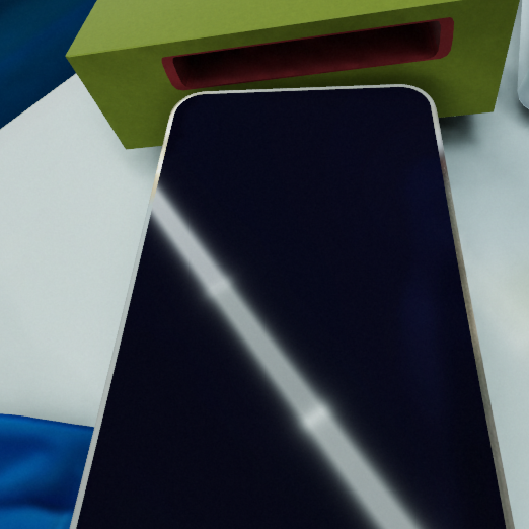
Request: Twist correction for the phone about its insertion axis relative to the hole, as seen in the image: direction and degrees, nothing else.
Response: counterclockwise 6°
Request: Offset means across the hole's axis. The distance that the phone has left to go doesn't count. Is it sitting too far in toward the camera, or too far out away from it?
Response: Too far out away from it
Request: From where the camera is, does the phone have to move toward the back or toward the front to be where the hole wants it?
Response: front
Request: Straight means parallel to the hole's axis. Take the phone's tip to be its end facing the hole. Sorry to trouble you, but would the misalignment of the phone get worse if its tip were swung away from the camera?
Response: No
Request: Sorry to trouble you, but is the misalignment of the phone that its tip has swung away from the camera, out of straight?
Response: No
